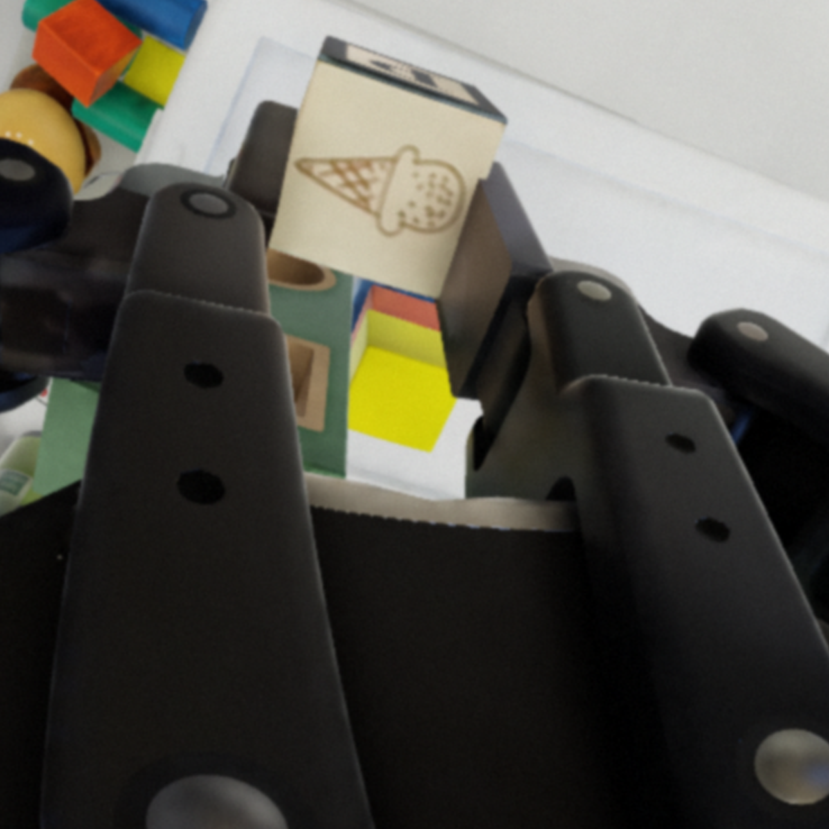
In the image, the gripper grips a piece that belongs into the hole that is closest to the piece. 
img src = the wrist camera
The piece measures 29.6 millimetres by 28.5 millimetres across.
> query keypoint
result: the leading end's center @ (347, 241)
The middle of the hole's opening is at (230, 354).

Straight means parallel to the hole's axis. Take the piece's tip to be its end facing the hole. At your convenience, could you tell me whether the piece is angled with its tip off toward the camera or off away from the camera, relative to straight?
Away
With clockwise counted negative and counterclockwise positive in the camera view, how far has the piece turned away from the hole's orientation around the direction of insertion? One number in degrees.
+3°
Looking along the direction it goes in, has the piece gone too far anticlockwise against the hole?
Yes
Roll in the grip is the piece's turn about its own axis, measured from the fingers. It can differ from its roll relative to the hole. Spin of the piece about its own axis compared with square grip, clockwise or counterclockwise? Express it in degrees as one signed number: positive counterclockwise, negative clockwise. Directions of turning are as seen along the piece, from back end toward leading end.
-2
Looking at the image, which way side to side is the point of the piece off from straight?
Left
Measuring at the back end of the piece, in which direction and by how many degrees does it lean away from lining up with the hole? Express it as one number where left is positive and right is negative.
-2°
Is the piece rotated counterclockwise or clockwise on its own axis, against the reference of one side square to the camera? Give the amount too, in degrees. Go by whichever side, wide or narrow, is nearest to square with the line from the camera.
Counterclockwise, 7°
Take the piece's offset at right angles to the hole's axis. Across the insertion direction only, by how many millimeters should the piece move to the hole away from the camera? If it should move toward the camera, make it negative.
+7.7 mm
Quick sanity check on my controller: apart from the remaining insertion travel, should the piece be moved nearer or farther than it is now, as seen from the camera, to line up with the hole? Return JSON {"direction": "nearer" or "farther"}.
{"direction": "farther"}
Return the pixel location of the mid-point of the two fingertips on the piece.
(364, 190)
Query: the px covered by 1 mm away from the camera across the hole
2.3
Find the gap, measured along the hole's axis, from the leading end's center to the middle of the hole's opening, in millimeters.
31.5 mm
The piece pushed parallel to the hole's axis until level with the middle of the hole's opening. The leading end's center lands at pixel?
(295, 395)
